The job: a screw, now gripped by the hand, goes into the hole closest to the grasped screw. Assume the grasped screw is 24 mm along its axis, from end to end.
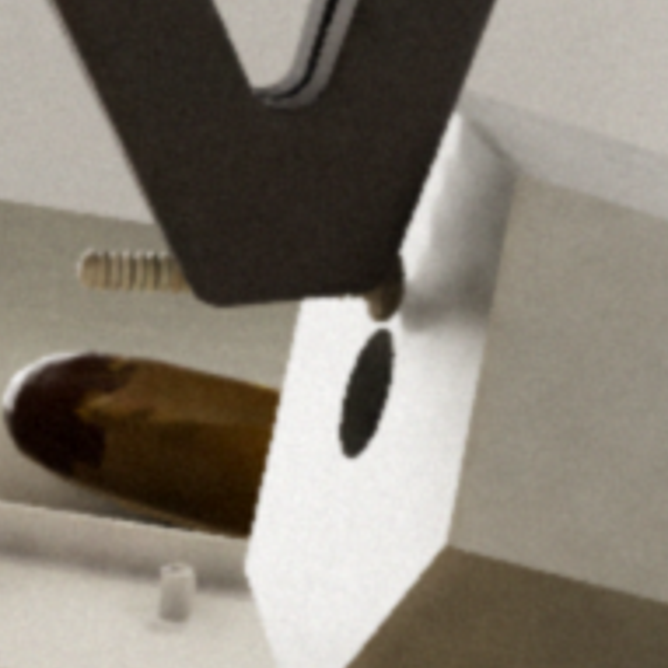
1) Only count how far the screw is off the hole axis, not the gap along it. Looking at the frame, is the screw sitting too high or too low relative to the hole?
Too high
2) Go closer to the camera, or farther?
Farther.
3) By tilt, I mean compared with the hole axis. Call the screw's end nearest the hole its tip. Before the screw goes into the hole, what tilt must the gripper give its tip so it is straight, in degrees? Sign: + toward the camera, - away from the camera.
-4°
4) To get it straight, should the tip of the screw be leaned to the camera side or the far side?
Lean it 4° to the far side.
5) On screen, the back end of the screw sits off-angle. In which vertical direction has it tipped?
Down
